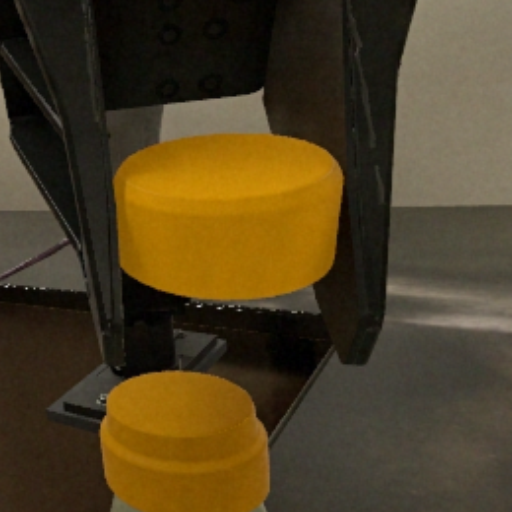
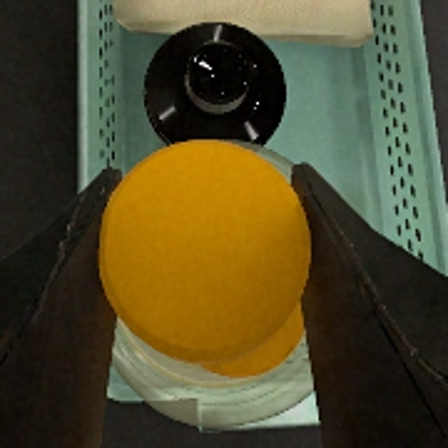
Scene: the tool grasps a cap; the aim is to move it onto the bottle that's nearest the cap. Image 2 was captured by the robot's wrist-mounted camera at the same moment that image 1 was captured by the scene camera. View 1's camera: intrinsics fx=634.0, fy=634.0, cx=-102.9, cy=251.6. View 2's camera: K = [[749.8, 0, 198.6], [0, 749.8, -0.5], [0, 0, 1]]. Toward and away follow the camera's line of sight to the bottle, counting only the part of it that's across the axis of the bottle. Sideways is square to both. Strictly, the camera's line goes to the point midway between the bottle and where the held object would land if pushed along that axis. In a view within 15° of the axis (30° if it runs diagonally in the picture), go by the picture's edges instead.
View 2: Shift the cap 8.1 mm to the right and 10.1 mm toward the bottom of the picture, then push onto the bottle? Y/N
No. Swing the cap's back end 3 degrees to the right and 11 degrees toward the bottom of the picture, pivoting on its leading end. Then make that move, and push it straight on.
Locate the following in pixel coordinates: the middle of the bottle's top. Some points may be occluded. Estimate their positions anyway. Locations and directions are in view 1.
[176, 399]
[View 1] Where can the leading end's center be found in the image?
[217, 251]
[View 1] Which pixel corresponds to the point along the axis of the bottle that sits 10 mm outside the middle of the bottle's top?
[172, 353]
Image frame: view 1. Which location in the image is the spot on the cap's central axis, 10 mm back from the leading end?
[219, 196]
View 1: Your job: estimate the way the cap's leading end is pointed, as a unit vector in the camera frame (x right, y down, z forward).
[0.19, 0.89, 0.41]
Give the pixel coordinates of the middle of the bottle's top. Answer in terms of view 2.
[240, 302]
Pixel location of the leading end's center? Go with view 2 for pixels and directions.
[206, 257]
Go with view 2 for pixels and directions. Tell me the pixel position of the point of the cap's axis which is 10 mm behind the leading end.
[204, 247]
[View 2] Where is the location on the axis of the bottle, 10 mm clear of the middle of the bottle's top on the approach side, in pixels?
[244, 307]
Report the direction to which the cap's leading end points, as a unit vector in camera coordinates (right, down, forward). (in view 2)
[0.03, 0.47, 0.88]
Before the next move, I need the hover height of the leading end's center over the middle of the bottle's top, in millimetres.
33.1
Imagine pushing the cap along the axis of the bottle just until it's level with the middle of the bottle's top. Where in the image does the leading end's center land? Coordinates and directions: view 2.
[201, 251]
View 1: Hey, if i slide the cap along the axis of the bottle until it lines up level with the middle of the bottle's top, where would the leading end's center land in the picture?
[230, 426]
